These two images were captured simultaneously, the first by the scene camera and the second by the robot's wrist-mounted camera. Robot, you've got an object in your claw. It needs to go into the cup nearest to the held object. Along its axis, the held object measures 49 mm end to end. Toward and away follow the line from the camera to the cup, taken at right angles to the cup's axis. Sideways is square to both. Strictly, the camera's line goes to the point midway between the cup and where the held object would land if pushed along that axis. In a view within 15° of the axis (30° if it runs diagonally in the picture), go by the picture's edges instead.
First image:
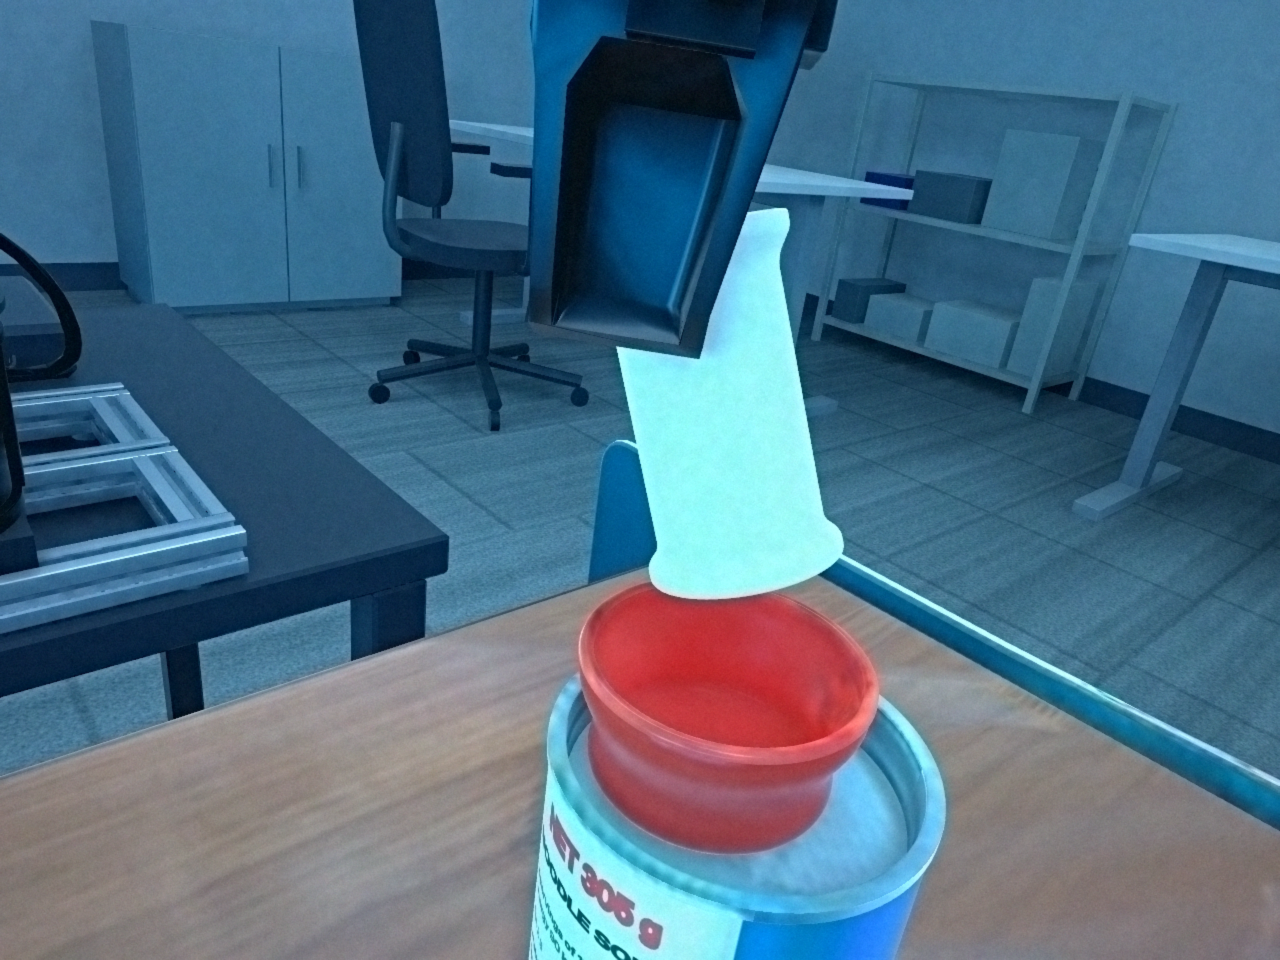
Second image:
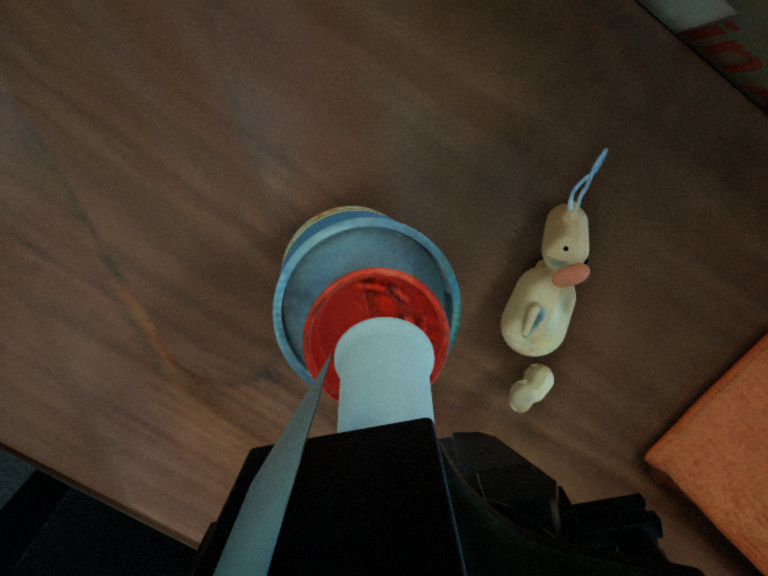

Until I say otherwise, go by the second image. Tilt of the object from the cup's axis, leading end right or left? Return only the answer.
right
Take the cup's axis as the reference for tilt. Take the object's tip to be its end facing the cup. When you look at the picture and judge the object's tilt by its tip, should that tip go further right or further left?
The tip should go further left.
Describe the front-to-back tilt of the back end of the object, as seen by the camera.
Leaning away from the camera
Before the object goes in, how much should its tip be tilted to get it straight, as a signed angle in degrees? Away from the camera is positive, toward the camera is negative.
+17°
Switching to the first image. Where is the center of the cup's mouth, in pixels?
(728, 651)
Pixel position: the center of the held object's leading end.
(746, 562)
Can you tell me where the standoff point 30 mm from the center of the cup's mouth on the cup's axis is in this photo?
(762, 479)
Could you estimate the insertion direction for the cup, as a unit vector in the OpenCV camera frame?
[-0.12, 0.91, 0.40]
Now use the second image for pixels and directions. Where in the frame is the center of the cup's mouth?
(377, 341)
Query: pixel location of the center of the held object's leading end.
(384, 356)
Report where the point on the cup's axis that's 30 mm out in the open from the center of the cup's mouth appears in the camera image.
(390, 371)
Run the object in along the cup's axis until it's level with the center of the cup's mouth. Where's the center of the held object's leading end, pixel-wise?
(377, 341)
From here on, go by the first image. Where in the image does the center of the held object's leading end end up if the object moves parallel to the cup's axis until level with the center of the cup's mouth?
(728, 651)
